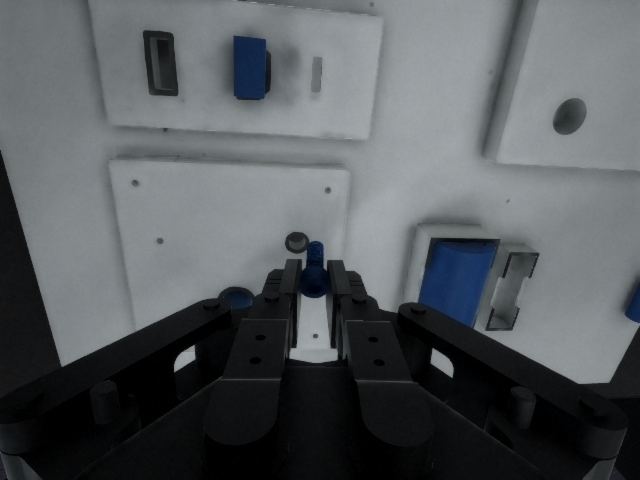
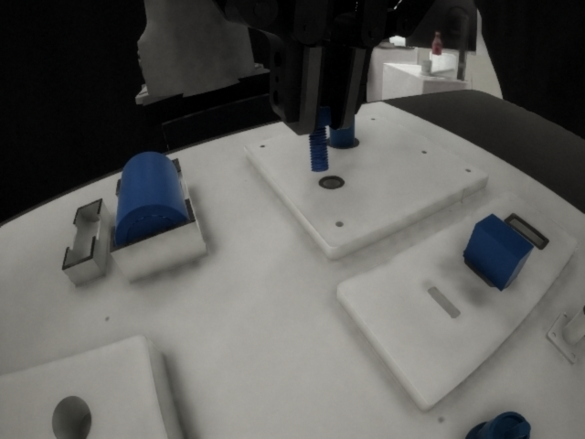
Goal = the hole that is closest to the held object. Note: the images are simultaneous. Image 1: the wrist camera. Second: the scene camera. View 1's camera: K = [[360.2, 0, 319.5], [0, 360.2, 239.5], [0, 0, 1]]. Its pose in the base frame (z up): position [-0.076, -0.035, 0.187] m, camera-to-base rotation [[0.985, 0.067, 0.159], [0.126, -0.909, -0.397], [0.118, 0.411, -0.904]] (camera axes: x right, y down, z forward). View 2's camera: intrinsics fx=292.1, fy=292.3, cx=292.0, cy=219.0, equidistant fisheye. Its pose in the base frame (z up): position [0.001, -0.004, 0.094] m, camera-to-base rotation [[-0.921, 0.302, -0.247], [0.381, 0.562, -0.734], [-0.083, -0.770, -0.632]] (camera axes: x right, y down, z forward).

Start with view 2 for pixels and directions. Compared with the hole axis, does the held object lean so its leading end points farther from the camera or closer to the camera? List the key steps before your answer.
If it were straight, the held object would be seen about 60° from end-on
It's seen about 76° from end-on
Its rear end leans 76 - 60 = 16° farther from the camera, so its leading end points closer to the camera
Answer: Closer
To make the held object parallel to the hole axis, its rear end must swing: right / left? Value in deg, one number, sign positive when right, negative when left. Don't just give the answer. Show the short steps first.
Leading end at [320, 169]
10 mm back along its center line: [318, 148]
If it were straight, that would be at [319, 150]
The difference has a component of 0.7 px left
At about 2.24 px/mm, that's 0.7 / 2.24 = 0.3 mm
Its rear end leans asin(0.3 / 10) = 2° that way, so its leading end points right
Answer: 2
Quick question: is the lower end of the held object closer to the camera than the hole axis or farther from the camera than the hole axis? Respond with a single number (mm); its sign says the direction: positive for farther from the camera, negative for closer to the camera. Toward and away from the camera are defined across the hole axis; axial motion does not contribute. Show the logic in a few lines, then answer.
View 2: leading end at [320, 169], hole at [331, 182]
View 1: leading end at [315, 246], hole at [297, 242]
Let g be the gap along the axis, d the offset away from view 2's camera, and s the offset to the right in view 2
s ≈ -5.4 mm
In view 2 it looks 5.7 mm out along the axis: 0.84 g + 0.53 d + 0.01 s = 5.7
In view 1 it looks 8.6 mm across the axis (right is positive): -0.65 d - 0.76 s = 8.6
Solving: g = 11.2 mm, d = -6.9 mm
Answer: -6.9
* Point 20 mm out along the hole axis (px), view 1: [299, 260]
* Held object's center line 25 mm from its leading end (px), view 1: [313, 282]
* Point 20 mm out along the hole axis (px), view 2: [331, 146]
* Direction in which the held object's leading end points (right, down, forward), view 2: [0.09, 0.92, 0.39]
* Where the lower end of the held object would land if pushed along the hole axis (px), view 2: [320, 190]
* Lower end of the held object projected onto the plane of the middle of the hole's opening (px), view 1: [313, 237]
